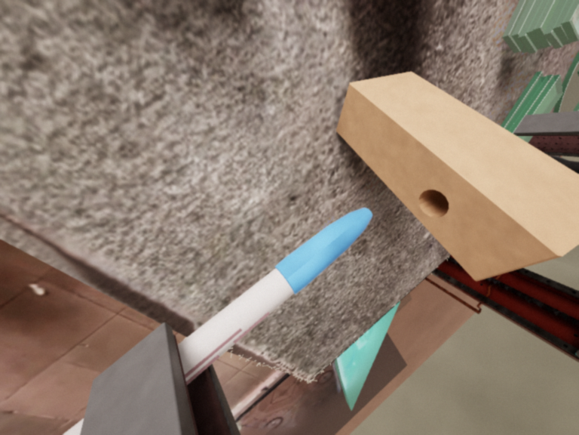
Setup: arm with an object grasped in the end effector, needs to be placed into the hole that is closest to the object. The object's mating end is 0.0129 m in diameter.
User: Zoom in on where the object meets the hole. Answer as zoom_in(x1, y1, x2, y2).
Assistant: zoom_in(260, 90, 510, 340)
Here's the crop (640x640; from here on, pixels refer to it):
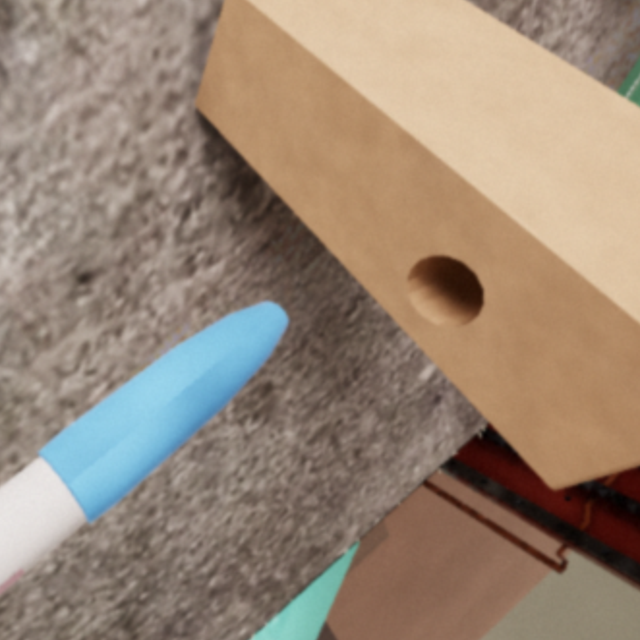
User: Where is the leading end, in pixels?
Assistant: (278, 311)
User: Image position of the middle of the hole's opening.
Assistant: (442, 291)
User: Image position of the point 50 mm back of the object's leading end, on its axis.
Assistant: (54, 494)
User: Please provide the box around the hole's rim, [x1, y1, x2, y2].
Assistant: [407, 255, 483, 327]
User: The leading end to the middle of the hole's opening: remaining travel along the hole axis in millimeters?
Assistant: 34.6 mm
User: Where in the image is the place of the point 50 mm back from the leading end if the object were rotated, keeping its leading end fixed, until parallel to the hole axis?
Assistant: (14, 420)
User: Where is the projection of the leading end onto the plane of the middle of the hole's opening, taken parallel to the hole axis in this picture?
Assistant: (418, 254)
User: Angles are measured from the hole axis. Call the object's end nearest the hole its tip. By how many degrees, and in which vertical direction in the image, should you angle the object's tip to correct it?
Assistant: 14° down
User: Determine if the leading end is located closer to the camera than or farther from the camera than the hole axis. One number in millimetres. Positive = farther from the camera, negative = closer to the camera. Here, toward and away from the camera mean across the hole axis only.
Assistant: 0.4
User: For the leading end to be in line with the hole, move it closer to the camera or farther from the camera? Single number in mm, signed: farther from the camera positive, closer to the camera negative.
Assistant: -0.4
